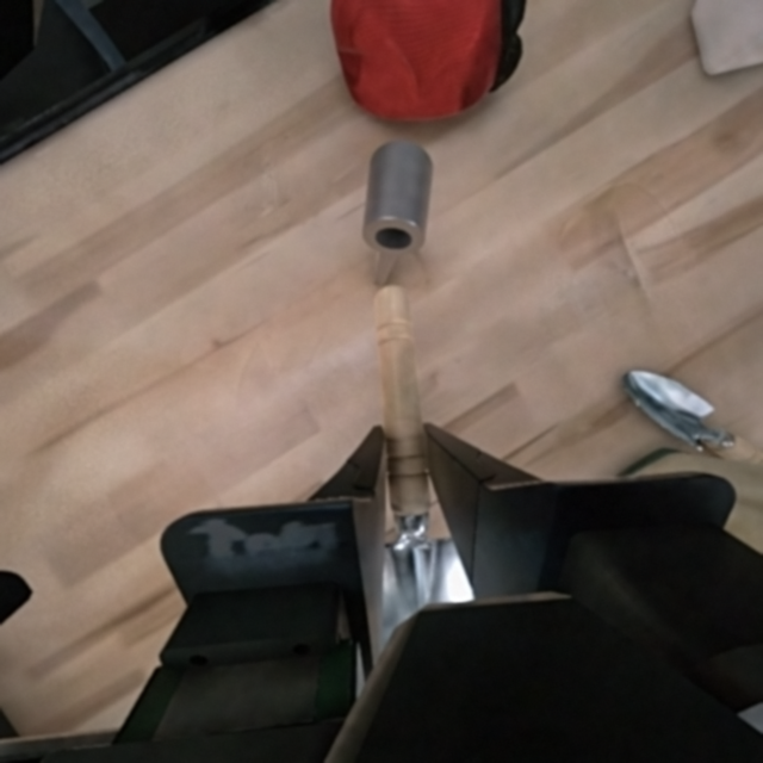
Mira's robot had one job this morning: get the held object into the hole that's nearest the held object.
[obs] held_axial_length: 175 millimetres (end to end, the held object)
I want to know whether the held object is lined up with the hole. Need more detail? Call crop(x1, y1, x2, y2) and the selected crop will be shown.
crop(290, 110, 570, 390)
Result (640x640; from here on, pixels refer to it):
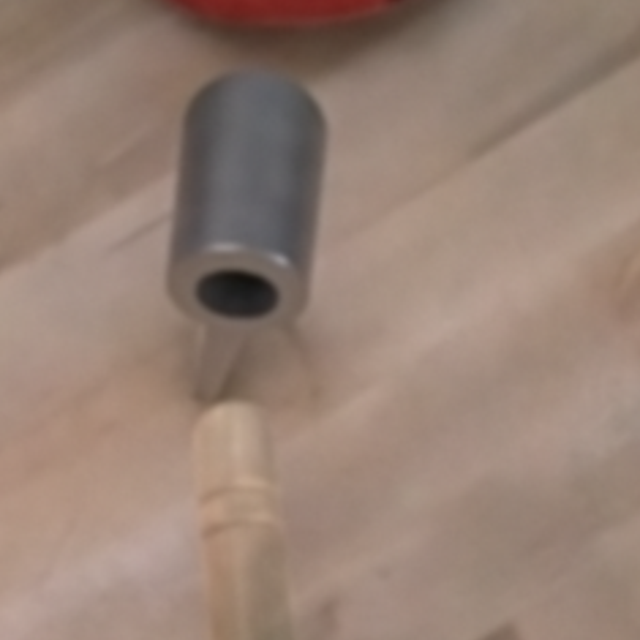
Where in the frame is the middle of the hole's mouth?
(237, 296)
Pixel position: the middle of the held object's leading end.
(232, 416)
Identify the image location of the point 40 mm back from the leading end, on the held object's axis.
(247, 600)
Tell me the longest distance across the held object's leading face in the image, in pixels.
70 px
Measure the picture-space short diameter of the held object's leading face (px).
38 px
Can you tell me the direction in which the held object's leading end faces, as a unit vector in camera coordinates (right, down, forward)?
[-0.07, -0.98, 0.20]
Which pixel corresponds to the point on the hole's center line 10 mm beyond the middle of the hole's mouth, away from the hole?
(231, 344)
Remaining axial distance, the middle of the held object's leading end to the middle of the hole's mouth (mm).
24.0 mm
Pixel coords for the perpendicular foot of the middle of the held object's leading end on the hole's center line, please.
(224, 412)
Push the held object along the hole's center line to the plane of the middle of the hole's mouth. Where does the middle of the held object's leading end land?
(244, 302)
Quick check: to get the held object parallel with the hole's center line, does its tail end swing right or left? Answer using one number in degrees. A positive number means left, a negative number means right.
10
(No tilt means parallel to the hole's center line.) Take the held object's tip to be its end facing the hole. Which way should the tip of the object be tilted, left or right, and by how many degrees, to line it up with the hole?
Right, 10 degrees
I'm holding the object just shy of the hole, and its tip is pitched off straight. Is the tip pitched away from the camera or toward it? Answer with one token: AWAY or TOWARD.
AWAY
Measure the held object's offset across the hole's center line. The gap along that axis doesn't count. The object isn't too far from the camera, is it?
Yes, it is.
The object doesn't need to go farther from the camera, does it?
No, it doesn't.
